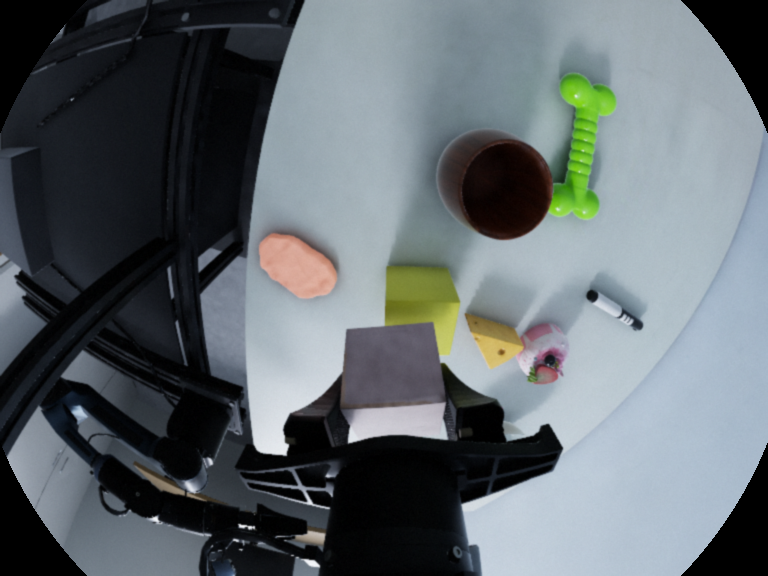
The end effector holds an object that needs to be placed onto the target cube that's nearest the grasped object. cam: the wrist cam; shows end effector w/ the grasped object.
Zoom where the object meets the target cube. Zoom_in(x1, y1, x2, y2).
zoom_in(240, 200, 490, 450)
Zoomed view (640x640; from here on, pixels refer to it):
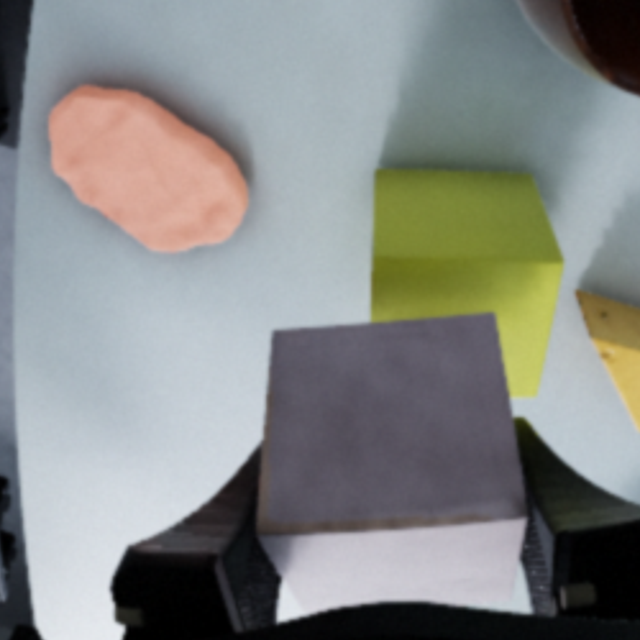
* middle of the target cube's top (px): (462, 334)
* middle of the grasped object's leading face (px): (391, 385)
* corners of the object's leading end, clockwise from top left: (271, 328), (495, 310), (490, 428), (308, 442)
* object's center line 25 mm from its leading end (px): (395, 458)
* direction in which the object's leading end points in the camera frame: [-0.02, -0.67, 0.74]
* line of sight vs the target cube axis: 40 deg
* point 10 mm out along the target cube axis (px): (464, 355)
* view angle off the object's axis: 55 deg
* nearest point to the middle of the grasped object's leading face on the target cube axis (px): (469, 391)
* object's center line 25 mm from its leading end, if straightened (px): (392, 448)
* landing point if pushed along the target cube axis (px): (391, 328)
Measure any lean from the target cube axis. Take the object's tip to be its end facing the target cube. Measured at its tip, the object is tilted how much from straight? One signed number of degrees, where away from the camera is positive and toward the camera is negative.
-11°
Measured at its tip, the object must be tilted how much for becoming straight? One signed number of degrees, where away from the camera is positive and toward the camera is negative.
+11°
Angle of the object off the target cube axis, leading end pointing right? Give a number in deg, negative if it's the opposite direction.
-1
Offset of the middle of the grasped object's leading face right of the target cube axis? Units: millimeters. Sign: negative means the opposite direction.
-23
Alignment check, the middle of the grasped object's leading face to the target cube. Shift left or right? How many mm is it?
23 mm right
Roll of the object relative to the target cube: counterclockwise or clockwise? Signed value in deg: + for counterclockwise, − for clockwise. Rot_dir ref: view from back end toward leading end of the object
7
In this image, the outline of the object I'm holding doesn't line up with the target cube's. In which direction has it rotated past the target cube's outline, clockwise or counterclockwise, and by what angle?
Counterclockwise, 7°.
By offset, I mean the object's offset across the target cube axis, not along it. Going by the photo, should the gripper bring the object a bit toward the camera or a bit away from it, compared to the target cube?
A bit away from the camera, 5 mm.
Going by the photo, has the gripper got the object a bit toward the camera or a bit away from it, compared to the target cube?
A bit toward the camera, 5 mm.
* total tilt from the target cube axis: 11 deg
